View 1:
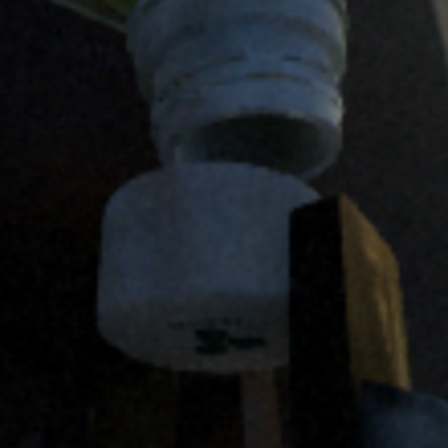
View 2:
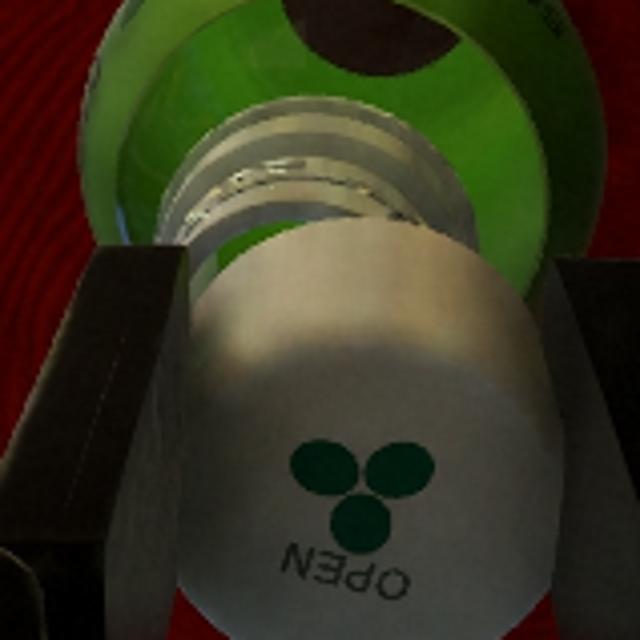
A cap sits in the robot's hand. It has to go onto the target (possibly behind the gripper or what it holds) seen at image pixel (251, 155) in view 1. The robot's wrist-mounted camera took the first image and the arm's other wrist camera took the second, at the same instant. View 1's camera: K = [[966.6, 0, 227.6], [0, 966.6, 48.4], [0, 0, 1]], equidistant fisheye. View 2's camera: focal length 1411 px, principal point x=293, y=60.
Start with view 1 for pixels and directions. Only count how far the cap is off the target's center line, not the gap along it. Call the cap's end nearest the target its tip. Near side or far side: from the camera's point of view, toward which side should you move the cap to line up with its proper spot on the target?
Near side
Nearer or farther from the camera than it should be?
farther
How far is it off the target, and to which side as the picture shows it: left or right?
5 mm to the left
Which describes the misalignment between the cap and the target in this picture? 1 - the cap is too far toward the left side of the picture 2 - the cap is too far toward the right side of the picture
1
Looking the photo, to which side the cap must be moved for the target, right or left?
Right
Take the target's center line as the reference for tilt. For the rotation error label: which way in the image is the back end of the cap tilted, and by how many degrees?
Left, 5°
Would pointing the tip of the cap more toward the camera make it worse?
No
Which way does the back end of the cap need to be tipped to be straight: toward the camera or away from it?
The back end needs to be tipped away from the camera.
